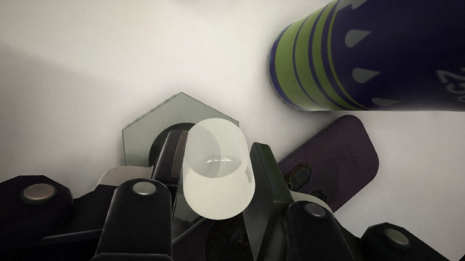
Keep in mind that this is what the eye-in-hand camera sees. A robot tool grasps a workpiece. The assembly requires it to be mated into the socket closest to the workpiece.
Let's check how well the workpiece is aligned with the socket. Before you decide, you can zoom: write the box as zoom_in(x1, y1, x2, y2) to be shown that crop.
zoom_in(100, 20, 320, 240)
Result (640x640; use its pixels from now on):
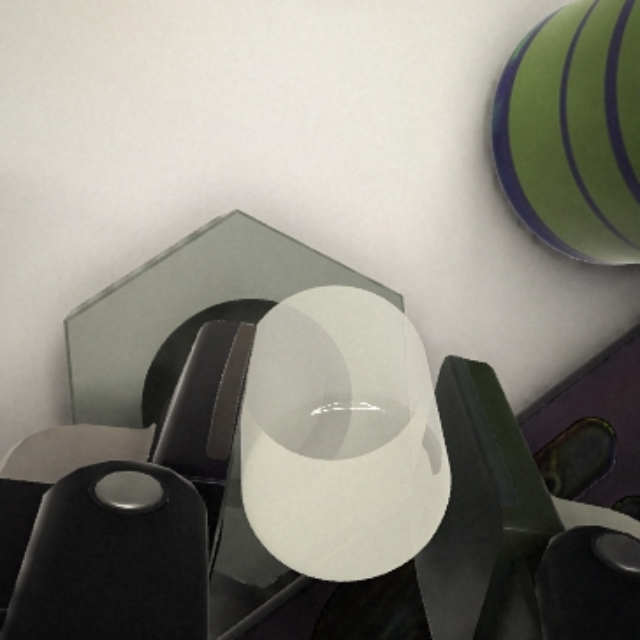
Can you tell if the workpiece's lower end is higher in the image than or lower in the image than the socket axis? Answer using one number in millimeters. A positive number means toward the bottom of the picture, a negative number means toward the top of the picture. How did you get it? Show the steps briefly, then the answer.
Leading end at (334, 375), socket at (250, 404)
Gap along the axis ≈ 5.7 mm
Pushed straight in, it lands at (325, 370)
Its miss has a component of 30.0 px toward the top of the picture
Scale that way ≈ 6.71 px/mm
Offset = 30.0 / 6.71 = 4.5 mm
Answer: -4.5
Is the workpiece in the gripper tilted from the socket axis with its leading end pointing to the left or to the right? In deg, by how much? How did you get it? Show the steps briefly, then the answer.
Leading end at (334, 375)
30 mm back along its center line: (345, 469)
If it were straight, that would be at (403, 410)
The difference has a component of 54.4 px to the left
At about 8.73 px/mm, that's 54.4 / 8.73 = 6.2 mm
Its rear end leans asin(6.2 / 30) = 12° that way, so its leading end points to the right
Answer: Right, 12 degrees
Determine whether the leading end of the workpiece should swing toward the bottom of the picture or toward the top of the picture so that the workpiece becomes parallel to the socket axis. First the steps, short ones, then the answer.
Leading end at (334, 375)
30 mm back along its center line: (345, 469)
If it were straight, that would be at (403, 410)
The difference has a component of 57.9 px toward the bottom of the picture
At about 9.01 px/mm, that's 57.9 / 9.01 = 6.4 mm
Its rear end leans asin(6.4 / 30) = 12° that way, so its leading end points toward the top of the picture
Answer: Down
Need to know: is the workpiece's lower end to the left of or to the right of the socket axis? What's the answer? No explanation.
Right
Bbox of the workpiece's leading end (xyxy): [240, 285, 427, 460]
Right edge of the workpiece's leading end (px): (427, 378)
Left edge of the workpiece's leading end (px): (240, 372)
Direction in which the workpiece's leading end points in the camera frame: [-0.10, -0.28, 0.95]
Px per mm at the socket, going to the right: 6.9
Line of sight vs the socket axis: 13 degrees
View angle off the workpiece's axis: 20 degrees
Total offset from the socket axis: 12.0 mm
